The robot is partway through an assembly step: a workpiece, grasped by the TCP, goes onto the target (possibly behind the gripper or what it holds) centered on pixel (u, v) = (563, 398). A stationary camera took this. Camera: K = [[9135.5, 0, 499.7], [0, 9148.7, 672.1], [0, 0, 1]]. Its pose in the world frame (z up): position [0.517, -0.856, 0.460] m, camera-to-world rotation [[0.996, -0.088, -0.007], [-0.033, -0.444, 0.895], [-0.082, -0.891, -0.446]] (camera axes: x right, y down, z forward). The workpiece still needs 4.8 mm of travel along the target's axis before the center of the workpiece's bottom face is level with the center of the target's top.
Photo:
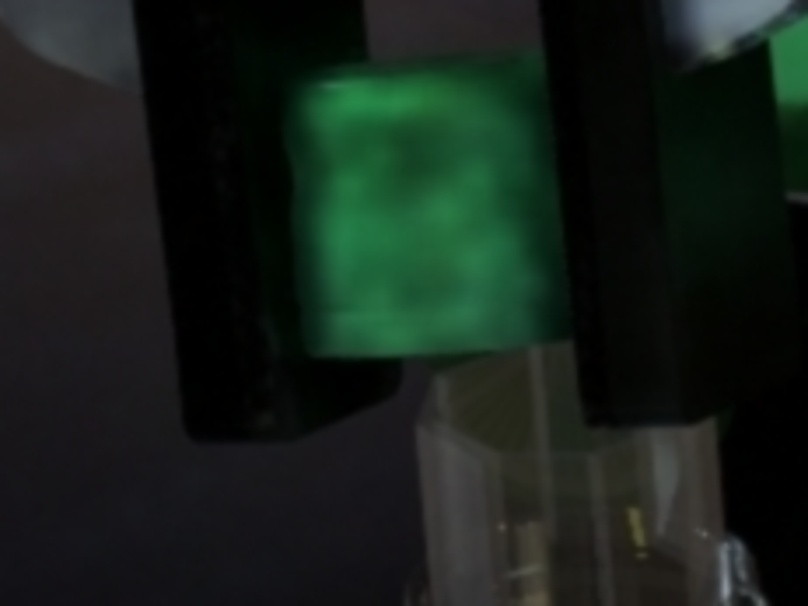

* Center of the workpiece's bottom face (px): (491, 336)
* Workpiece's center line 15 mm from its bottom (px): (470, 112)
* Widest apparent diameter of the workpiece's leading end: 374 px
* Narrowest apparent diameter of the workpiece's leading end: 28 px
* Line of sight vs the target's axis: 65°
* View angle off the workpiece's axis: 86°
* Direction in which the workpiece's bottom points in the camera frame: [0.09, 0.99, 0.11]
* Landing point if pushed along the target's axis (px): (497, 401)
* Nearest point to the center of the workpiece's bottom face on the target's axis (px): (558, 333)
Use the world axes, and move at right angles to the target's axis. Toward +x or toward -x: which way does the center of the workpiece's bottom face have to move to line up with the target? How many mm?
+x, 4 mm
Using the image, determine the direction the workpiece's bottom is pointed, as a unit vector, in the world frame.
[0.01, -0.34, -0.94]
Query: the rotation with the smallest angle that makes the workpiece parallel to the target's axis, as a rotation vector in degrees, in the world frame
[20, 0, 0]
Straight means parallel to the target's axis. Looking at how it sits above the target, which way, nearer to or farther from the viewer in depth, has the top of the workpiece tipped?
Away from the viewer
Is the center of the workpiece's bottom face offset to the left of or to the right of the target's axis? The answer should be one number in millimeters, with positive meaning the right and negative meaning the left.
-4
